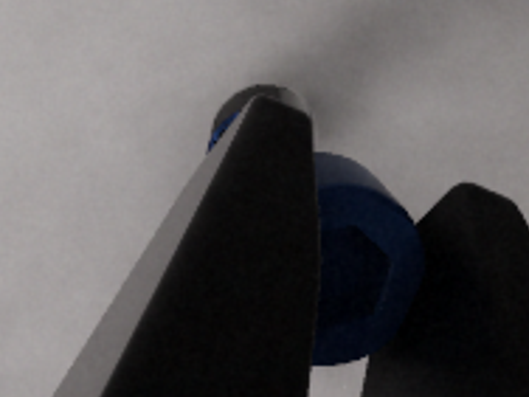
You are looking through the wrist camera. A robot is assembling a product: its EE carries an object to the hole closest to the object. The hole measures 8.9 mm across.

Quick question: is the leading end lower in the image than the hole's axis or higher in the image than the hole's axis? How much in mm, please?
Lower, 0.5 mm

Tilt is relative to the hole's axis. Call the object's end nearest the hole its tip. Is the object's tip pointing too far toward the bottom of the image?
No

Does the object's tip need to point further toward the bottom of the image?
Yes
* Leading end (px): [252, 152]
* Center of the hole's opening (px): [264, 136]
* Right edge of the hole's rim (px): [314, 133]
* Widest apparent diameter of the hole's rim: 105 px
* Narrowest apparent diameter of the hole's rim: 98 px
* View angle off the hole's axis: 18.5°
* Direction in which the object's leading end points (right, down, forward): [-0.26, -0.16, 0.95]

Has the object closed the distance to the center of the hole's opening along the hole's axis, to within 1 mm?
No
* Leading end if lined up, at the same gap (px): [271, 145]
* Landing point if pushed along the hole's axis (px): [245, 143]
